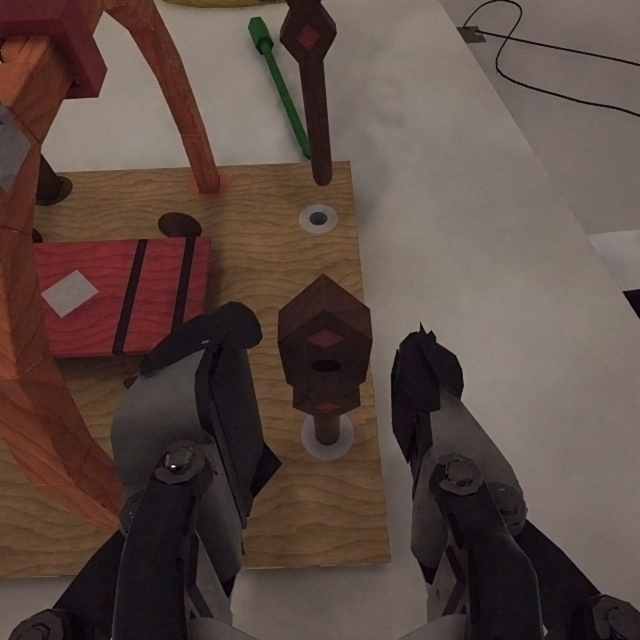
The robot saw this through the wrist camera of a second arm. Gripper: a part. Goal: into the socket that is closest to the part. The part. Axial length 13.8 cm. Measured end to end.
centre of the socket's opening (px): [318, 218]
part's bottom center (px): [323, 181]
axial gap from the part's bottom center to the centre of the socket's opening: 28 mm
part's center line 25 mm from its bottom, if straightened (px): [322, 142]
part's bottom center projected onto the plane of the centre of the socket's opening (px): [324, 217]
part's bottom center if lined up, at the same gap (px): [317, 182]
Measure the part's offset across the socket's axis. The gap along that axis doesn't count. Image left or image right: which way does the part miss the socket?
Image right
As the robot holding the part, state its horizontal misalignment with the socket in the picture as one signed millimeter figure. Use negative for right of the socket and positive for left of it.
-4 mm
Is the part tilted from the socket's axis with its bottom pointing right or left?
right
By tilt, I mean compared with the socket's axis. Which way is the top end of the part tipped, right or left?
It's tipped left.
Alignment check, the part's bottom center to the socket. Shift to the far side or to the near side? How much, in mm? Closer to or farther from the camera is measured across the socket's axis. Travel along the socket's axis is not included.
1 mm to the near side
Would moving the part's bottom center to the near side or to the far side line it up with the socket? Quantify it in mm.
1 mm to the near side
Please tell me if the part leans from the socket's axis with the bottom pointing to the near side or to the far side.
near side
